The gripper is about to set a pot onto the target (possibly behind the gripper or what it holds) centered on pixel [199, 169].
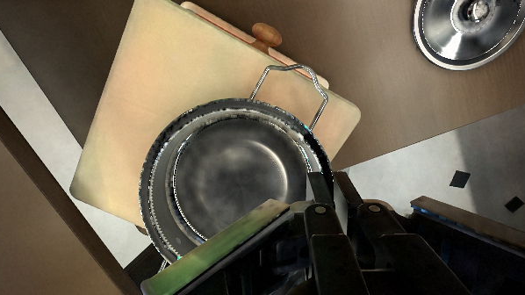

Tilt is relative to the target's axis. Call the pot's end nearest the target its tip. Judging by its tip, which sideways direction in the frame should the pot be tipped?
Left
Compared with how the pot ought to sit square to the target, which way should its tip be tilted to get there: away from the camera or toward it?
Toward it
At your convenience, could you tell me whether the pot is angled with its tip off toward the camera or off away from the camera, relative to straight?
Away
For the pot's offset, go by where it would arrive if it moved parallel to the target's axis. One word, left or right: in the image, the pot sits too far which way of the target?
right
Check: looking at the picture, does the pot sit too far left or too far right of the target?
Too far right
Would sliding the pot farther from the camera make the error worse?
No
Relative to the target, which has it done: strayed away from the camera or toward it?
toward
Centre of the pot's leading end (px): (241, 185)
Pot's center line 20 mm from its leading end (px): (238, 193)
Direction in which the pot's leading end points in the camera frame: [0.02, -0.13, 0.99]
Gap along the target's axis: 2.51 cm
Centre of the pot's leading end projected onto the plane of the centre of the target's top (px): (243, 167)
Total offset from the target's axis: 3.01 cm
